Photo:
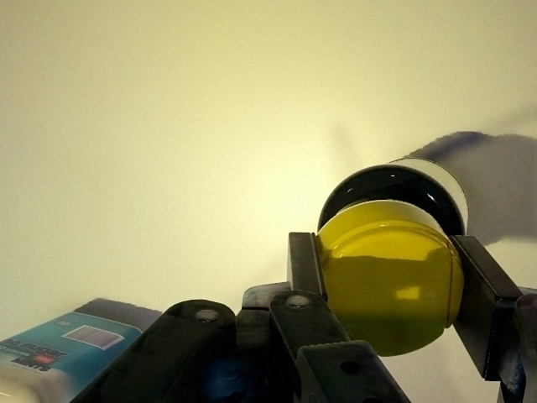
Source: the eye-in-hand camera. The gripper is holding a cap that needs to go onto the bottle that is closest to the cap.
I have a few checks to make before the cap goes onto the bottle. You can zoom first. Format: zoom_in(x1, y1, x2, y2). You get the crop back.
zoom_in(300, 170, 510, 380)
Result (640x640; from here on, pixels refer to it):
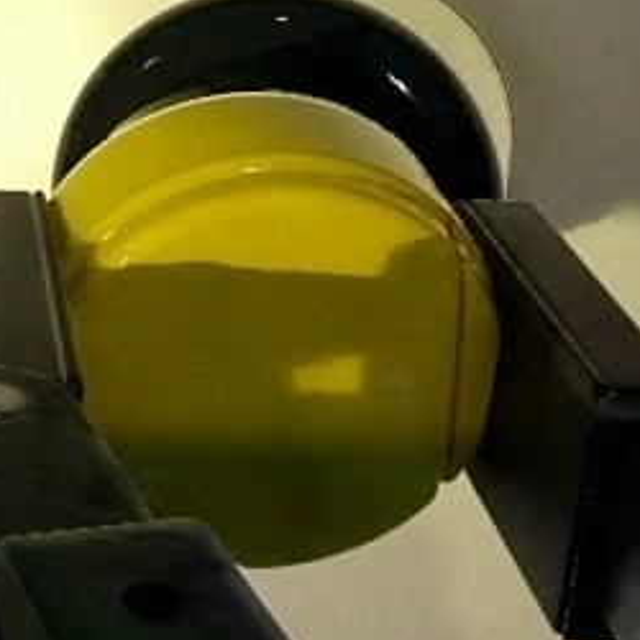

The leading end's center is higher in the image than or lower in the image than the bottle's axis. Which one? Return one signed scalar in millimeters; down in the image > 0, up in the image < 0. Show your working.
Leading end at [236, 285], bottle at [228, 251]
Gap along the axis ≈ 9.9 mm
Pushed straight on, it lands at [252, 265]
Its miss has a component of 12.8 px down in the image
Scale that way ≈ 10.17 px/mm
Offset = 12.8 / 10.17 = 1.3 mm
=> 1.3

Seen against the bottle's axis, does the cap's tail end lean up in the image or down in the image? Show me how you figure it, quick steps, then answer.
Leading end at [236, 285]
10 mm back along its center line: [257, 347]
If it were straight, that would be at [219, 307]
The difference has a component of 40.3 px down in the image
At about 11.31 px/mm, that's 40.3 / 11.31 = 3.6 mm
Its tail end leans asin(3.6 / 10) = 21° that way, so its leading end points up in the image
=> Down

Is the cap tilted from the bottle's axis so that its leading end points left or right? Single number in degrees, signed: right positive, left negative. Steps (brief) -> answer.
Leading end at [236, 285]
10 mm back along its center line: [257, 347]
If it were straight, that would be at [219, 307]
The difference has a component of 37.1 px right
At about 11.65 px/mm, that's 37.1 / 11.65 = 3.2 mm
Its tail end leans asin(3.2 / 10) = 19° that way, so its leading end points left
=> -19

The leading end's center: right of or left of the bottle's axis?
Right

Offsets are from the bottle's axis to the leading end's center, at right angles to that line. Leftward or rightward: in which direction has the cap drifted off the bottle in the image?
Rightward
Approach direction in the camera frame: [0.32, -0.10, 0.94]
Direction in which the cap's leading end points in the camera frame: [-0.02, -0.45, 0.89]
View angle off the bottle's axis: 14°
